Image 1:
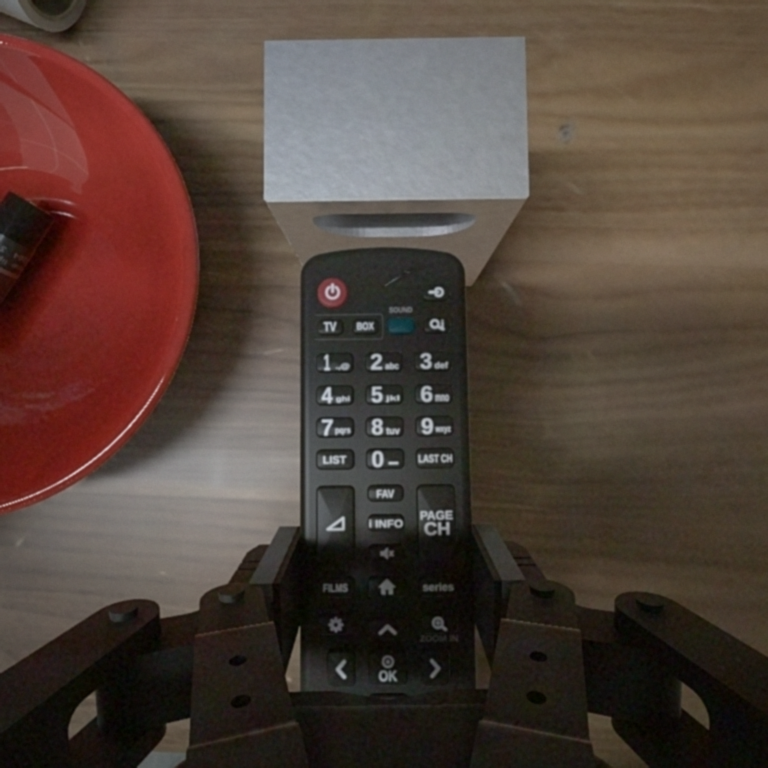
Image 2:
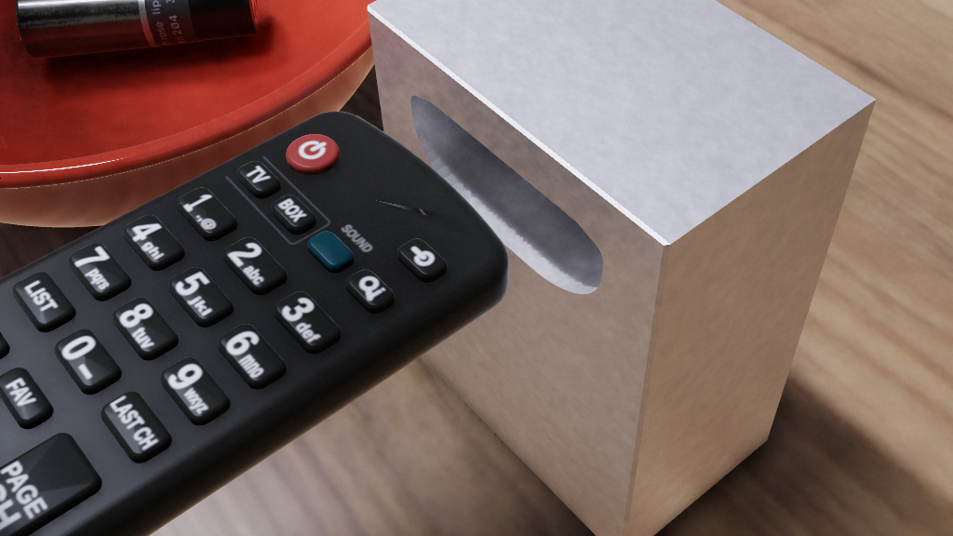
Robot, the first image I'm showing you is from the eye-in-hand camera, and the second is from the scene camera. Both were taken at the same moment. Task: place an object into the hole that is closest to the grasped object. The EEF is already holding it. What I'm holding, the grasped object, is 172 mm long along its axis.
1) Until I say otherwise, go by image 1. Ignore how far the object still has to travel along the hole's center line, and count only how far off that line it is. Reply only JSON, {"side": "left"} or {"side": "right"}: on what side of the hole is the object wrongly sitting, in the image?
{"side": "left"}

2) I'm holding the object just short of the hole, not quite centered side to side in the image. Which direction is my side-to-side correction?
Rightward.

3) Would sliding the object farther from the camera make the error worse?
No
